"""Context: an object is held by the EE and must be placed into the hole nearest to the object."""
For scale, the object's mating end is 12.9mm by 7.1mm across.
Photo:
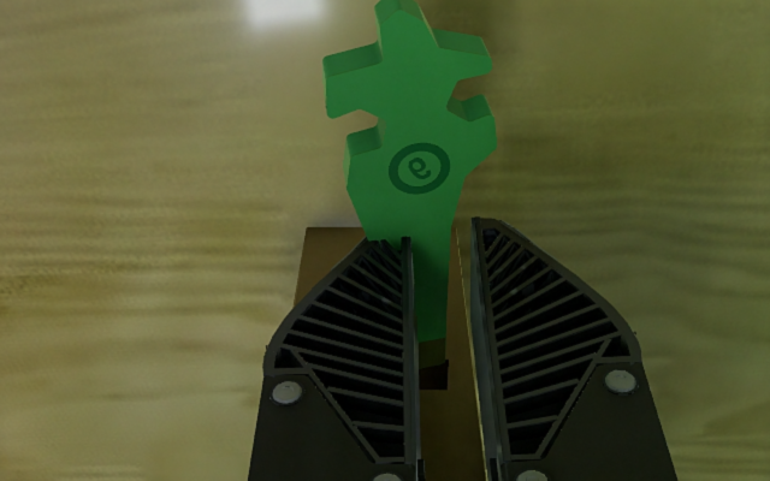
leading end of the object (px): (411, 360)
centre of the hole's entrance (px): (412, 374)
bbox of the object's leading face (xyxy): [382, 345, 441, 375]
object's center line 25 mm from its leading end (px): (411, 276)
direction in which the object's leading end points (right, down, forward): [0.03, 0.77, 0.64]
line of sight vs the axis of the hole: 51 degrees
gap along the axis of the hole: 0.44 cm
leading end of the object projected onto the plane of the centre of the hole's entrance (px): (411, 375)
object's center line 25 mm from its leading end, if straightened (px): (413, 263)
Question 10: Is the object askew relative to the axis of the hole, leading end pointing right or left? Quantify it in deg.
1 degree right
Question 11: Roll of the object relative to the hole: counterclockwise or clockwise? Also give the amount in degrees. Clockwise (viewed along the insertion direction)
8 degrees counterclockwise
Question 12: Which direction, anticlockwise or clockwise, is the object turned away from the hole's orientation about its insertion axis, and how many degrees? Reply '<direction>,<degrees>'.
anticlockwise,8
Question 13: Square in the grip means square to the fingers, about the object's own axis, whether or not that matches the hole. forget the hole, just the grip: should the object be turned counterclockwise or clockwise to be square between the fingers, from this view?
clockwise
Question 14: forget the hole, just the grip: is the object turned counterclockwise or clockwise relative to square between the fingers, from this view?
counterclockwise
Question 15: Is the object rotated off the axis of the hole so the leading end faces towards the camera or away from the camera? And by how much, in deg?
10 degrees away
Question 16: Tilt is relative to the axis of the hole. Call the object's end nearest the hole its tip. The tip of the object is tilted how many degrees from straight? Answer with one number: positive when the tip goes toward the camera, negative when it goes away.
-10°
